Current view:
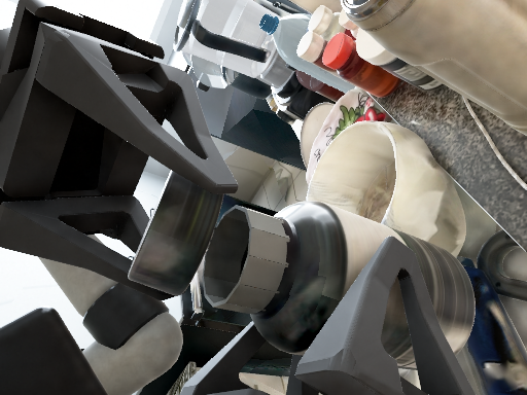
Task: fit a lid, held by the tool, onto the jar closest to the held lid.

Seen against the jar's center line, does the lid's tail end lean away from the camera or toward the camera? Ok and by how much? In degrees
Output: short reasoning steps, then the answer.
Leading end at (201, 238)
20 mm back along its center line: (151, 220)
If it were straight, that would be at (151, 225)
The difference has a component of 2.5 px away from the camera
At about 0.62 px/mm, that's 2.5 / 0.62 = 4.0 mm
Its tail end leans asin(4.0 / 20) = 12° that way, so its leading end points toward the camera
=> away, 12°
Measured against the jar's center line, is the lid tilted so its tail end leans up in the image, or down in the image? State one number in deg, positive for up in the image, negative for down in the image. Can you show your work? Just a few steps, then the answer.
Leading end at (201, 238)
20 mm back along its center line: (151, 220)
If it were straight, that would be at (151, 225)
The difference has a component of 5.9 px up in the image
At about 2.71 px/mm, that's 5.9 / 2.71 = 2.2 mm
Its tail end leans asin(2.2 / 20) = 6° that way, so its leading end points down in the image
=> 6
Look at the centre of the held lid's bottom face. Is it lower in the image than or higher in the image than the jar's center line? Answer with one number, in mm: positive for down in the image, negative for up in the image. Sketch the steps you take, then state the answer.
Leading end at (201, 238), jar at (224, 254)
Gap along the axis ≈ 10.6 mm
Pushed straight on, it lands at (225, 244)
Its miss has a component of 9.5 px up in the image
Scale that way ≈ 2.54 px/mm
Offset = 9.5 / 2.54 = 3.7 mm
=> -3.7
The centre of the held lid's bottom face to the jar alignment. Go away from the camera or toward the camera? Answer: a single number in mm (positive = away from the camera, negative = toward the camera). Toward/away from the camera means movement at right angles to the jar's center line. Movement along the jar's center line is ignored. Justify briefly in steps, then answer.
Leading end at (201, 238), jar at (224, 254)
Gap along the axis ≈ 10.6 mm
Pushed straight on, it lands at (225, 244)
Its miss has a component of 1.3 px away from the camera
Scale that way ≈ 1.0 px/mm
Offset = 1.3 / 1.0 = 1.3 mm
=> -1.3
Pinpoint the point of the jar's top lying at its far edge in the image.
(206, 249)
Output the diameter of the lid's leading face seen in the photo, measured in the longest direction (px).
121 px
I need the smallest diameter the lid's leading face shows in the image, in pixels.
18 px
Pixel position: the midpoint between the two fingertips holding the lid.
(200, 245)
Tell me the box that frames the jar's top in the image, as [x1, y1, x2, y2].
[202, 205, 250, 306]
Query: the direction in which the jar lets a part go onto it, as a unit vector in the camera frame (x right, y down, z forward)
[0.85, 0.28, 0.45]
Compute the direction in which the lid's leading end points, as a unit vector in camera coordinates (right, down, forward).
[0.89, 0.38, 0.24]
